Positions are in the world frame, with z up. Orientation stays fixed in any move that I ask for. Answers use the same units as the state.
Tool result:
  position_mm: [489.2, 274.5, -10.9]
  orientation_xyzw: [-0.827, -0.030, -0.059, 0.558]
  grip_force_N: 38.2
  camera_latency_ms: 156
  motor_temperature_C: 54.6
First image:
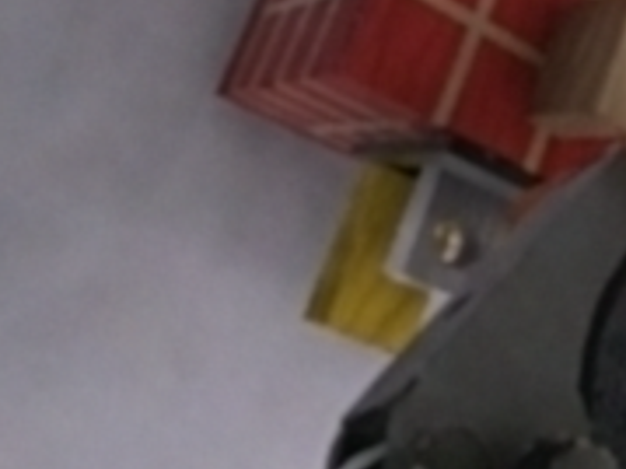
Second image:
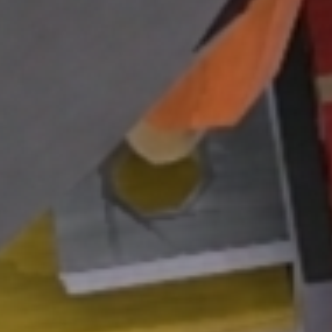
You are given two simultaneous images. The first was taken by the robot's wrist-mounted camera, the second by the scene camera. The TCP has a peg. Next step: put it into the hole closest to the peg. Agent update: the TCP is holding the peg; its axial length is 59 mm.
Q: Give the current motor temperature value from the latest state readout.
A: 54.6 C
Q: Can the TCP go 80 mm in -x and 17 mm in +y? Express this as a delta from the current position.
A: [-80.0, 17.0, 0.0]
